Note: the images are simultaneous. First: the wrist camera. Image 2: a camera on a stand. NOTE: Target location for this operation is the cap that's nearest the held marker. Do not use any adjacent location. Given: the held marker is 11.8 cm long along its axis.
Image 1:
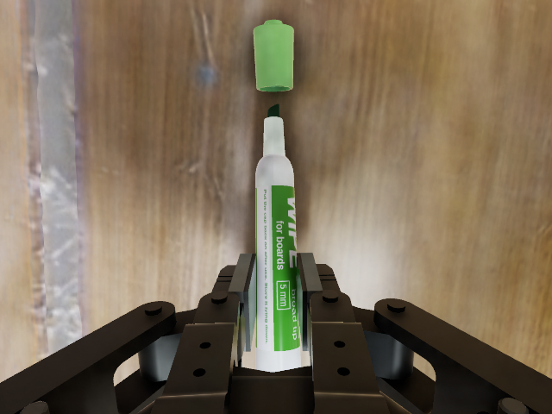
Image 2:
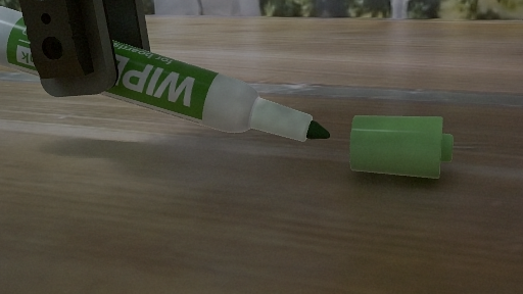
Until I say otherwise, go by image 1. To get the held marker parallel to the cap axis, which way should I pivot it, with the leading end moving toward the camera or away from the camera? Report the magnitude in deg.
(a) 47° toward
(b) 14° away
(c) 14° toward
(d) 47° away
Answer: c
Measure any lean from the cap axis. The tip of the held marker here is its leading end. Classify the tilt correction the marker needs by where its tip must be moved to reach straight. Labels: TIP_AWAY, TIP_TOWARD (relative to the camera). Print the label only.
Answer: TIP_TOWARD
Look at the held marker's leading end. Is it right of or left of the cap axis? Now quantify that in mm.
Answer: 0.0 mm
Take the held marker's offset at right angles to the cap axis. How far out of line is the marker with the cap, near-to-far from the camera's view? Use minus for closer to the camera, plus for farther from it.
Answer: -1.7 mm
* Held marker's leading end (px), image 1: (275,104)
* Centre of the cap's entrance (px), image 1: (274,88)
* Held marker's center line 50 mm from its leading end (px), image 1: (277,221)
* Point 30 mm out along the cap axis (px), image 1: (276,159)
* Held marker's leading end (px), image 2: (330,136)
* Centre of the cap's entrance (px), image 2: (353,143)
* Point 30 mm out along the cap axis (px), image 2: (251,137)
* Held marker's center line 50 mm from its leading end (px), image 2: (169,87)
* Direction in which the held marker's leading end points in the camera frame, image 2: [0.94, 0.29, -0.17]
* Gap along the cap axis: 6.6 mm
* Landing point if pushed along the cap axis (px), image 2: (353,137)
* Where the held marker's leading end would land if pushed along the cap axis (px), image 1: (274,88)
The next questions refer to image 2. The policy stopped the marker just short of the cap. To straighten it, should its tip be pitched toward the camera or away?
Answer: Its tip should be pitched toward the camera.
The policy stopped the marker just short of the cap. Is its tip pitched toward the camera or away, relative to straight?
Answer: Its tip is pitched away from the camera.
